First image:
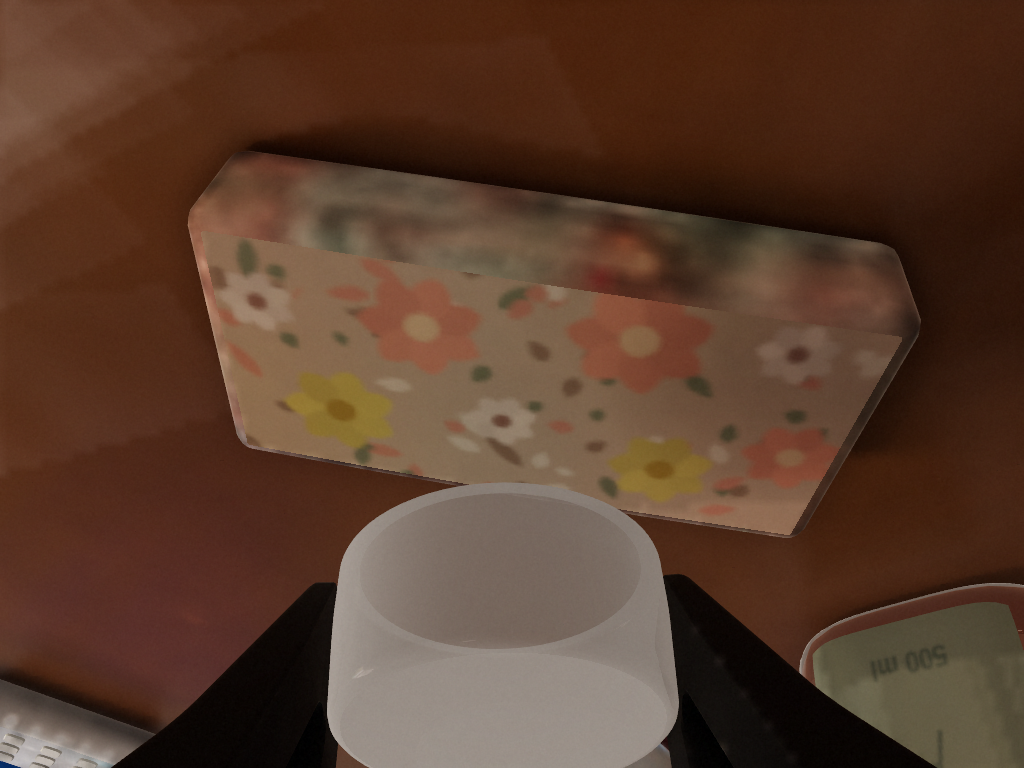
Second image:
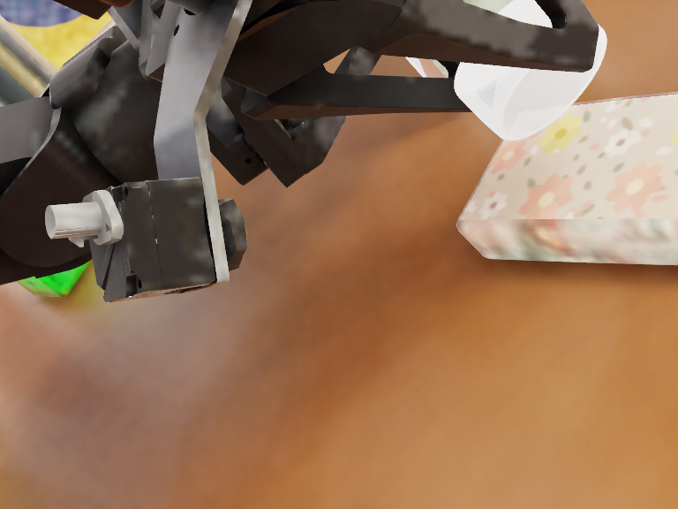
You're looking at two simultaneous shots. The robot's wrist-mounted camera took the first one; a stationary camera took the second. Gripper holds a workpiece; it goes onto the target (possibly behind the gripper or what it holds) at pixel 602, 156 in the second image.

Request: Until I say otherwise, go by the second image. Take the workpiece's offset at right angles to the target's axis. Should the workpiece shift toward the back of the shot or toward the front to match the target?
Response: Toward the front
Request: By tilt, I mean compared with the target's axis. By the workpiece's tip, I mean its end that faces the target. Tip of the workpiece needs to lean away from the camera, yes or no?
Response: Yes
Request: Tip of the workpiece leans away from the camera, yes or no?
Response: No
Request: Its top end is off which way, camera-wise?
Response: Away from the camera.
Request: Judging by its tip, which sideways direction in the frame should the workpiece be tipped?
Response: Left
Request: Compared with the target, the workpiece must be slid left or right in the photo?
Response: Left
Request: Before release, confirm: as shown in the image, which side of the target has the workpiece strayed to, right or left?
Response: Right
